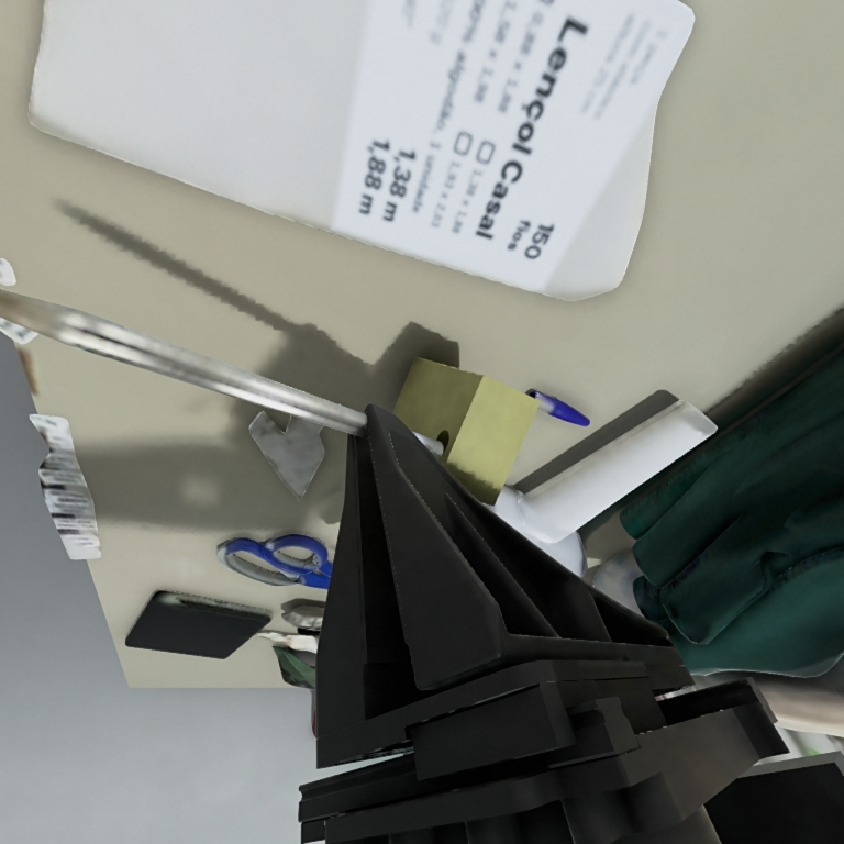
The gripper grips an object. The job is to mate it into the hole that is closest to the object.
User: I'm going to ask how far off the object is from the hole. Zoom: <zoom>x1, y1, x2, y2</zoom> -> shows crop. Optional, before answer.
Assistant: <zoom>380, 400, 490, 510</zoom>
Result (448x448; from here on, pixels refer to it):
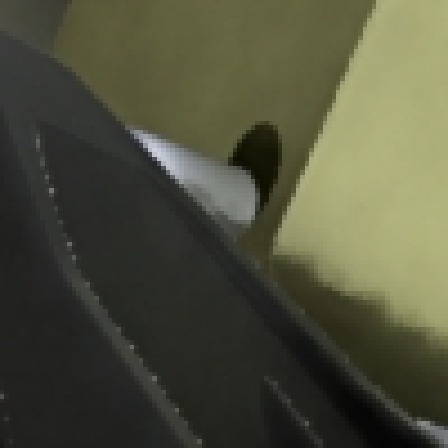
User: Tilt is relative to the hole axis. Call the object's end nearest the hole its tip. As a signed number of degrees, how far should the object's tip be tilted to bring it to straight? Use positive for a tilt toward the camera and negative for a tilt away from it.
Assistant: +20°
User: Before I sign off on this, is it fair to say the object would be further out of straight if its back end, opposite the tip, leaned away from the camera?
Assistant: No
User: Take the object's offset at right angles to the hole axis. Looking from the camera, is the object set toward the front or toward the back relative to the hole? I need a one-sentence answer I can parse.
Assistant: It is set toward the front.
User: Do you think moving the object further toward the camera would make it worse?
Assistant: Yes
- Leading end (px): (227, 204)
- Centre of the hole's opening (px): (250, 174)
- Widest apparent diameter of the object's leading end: 79 px
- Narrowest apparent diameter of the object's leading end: 57 px
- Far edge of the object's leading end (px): (200, 194)
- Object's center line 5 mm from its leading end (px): (191, 192)
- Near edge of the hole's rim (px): (276, 183)
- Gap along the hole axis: 3 mm
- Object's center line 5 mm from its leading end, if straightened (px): (180, 188)
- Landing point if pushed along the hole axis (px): (252, 213)
